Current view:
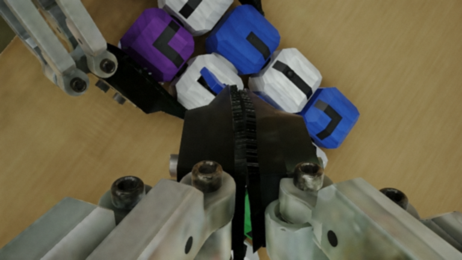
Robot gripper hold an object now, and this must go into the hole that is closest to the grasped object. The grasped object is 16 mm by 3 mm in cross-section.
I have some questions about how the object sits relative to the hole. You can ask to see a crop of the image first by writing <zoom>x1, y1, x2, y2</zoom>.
<zoom>120, 20, 250, 150</zoom>
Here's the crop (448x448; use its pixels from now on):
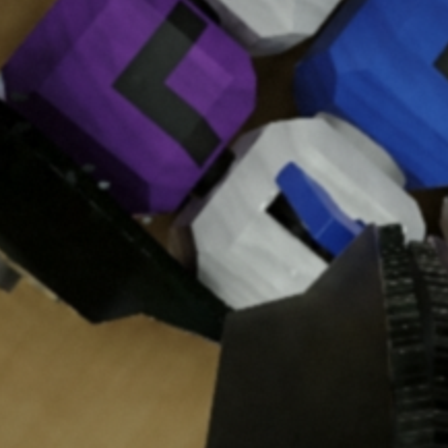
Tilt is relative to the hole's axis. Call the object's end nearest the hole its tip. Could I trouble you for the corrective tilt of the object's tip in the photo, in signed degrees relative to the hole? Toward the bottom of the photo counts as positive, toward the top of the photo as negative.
+20°
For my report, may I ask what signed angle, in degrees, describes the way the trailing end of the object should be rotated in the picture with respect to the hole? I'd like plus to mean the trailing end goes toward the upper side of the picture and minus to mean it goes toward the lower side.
+20°
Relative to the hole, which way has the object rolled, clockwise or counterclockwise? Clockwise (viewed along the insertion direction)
Counterclockwise
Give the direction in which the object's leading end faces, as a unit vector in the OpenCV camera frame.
[-0.27, -0.42, 0.86]
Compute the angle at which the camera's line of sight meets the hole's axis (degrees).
16°
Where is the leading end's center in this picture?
[327, 205]
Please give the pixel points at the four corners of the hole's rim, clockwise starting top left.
[282, 189], [372, 266], [356, 287], [265, 211]
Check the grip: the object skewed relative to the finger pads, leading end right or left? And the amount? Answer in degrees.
Left, 15°
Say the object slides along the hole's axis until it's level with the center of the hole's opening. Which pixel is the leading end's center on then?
[262, 214]
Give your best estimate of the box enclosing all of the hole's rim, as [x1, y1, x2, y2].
[265, 189, 372, 287]
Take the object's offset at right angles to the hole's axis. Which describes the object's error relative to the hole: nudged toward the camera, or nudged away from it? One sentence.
It's nudged toward the camera.
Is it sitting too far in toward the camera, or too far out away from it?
Too far in toward the camera
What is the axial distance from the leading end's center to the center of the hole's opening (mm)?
31.2 mm
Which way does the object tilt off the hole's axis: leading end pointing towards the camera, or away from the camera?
Away
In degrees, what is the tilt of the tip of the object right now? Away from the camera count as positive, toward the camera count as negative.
+4°
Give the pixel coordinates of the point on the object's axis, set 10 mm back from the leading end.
[349, 234]
